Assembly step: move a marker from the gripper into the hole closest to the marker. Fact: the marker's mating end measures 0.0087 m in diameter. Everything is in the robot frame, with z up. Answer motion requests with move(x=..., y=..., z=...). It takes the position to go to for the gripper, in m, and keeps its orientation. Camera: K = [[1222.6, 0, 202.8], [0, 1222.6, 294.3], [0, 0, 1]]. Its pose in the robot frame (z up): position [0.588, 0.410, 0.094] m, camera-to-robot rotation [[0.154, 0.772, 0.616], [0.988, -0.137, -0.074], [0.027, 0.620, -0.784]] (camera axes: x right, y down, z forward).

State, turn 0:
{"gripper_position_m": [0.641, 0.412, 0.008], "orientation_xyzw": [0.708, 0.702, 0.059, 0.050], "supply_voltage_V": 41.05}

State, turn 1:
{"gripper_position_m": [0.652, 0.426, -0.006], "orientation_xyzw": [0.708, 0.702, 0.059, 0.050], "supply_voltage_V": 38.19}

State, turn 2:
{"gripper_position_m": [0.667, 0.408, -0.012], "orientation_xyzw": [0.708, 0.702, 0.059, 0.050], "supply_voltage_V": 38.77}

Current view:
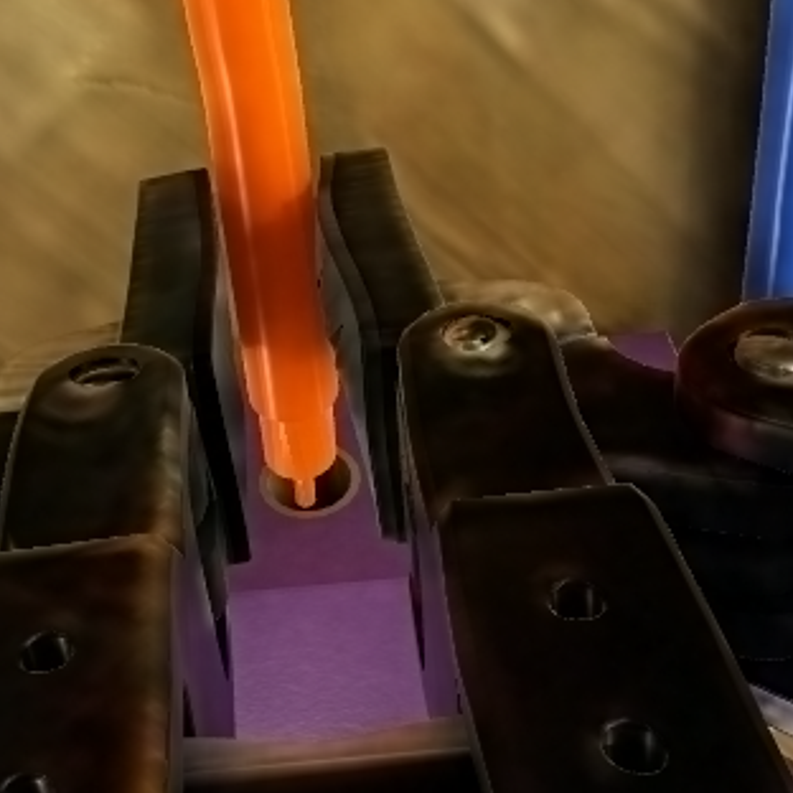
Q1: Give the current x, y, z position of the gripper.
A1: [0.667, 0.408, -0.012]

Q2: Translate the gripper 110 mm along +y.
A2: move(x=0.667, y=0.518, z=-0.012)

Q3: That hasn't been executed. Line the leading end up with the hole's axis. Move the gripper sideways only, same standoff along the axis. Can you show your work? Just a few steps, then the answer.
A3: Now at [0.667, 0.408, -0.012]
Move by [0.000, 0.001, -0.009]
x: 0.667 + 0.000 = 0.667
y: 0.408 + 0.001 = 0.409
z: -0.012 - 0.009 = -0.021
Answer: move(x=0.667, y=0.409, z=-0.021)

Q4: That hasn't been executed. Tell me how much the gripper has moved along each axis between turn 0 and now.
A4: [0.026, -0.004, -0.020]

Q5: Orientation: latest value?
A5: [0.708, 0.702, 0.059, 0.050]
